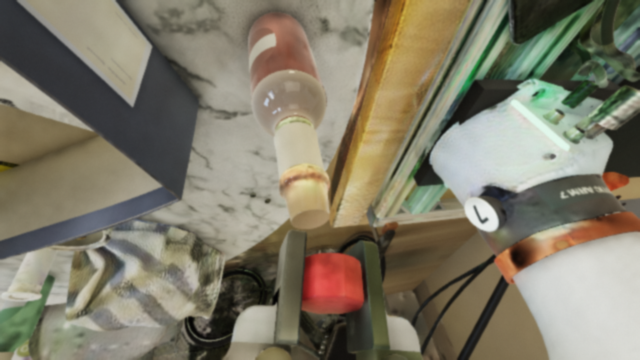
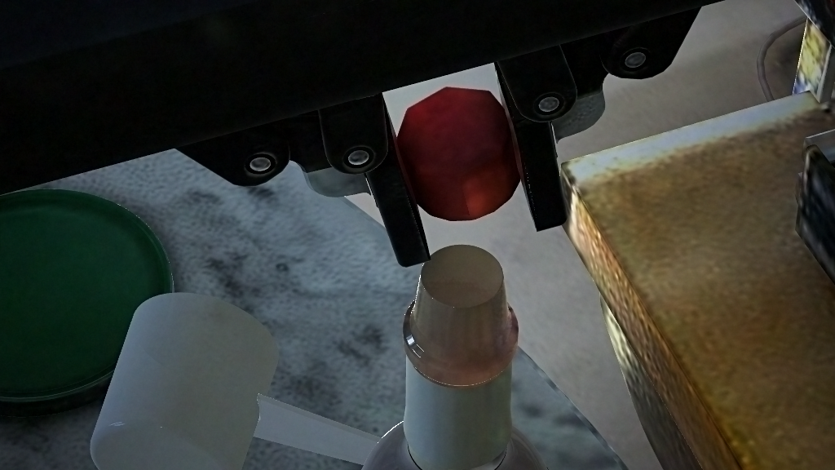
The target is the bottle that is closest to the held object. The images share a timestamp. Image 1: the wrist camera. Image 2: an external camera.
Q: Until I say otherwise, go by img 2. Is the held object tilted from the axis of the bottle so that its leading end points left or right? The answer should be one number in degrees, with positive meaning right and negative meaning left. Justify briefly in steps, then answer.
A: Leading end at [465, 174]
10 mm back along its center line: [457, 145]
If it were straight, that would be at [466, 142]
The difference has a component of 9.0 px left
At about 4.83 px/mm, that's 9.0 / 4.83 = 1.9 mm
Its back end leans asin(1.9 / 10) = 11° that way, so its leading end points right
Answer: 11

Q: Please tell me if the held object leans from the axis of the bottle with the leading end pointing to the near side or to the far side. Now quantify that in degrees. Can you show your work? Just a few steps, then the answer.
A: Leading end at [465, 174]
10 mm back along its center line: [457, 145]
If it were straight, that would be at [466, 142]
The difference has a component of 2.5 px to the near side
At about 3.52 px/mm, that's 2.5 / 3.52 = 0.7 mm
Its back end leans asin(0.7 / 10) = 4° that way, so its leading end points to the far side
Answer: Far side, 4 deg

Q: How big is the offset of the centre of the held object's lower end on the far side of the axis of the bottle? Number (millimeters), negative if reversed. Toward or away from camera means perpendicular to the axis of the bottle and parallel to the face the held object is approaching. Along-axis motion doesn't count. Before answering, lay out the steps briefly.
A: Img 2: leading end at [465, 174], bottle at [462, 275]
Img 1: leading end at [329, 265], bottle at [310, 220]
Let g be the gap along the axis, d the offset away from img 2's camera, and s the offset to the right in img 2
s ≈ -0.2 mm
In img 2 it looks 21.2 mm out along the axis: 0.64 g + 0.77 d = 21.2
In img 1 it looks 18.8 mm out along the axis: 0.88 g - 0.4 d + 0.27 s = 18.8
Solving: g = 24.6 mm, d = 7.1 mm
Answer: 7.1

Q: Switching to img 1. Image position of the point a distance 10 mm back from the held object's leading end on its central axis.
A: [329, 292]

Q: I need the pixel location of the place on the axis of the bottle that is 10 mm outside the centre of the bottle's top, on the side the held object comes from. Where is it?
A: [314, 239]

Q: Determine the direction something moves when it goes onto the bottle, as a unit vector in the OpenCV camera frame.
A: [-0.18, -0.78, 0.60]

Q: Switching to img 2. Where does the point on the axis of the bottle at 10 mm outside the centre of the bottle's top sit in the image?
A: [463, 245]

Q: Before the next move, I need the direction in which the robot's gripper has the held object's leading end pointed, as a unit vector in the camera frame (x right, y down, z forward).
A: [0.18, 0.59, 0.79]

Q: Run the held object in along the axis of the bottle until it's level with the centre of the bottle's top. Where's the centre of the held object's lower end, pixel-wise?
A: [462, 250]

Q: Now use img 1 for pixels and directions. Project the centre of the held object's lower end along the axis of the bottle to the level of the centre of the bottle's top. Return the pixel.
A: [317, 212]
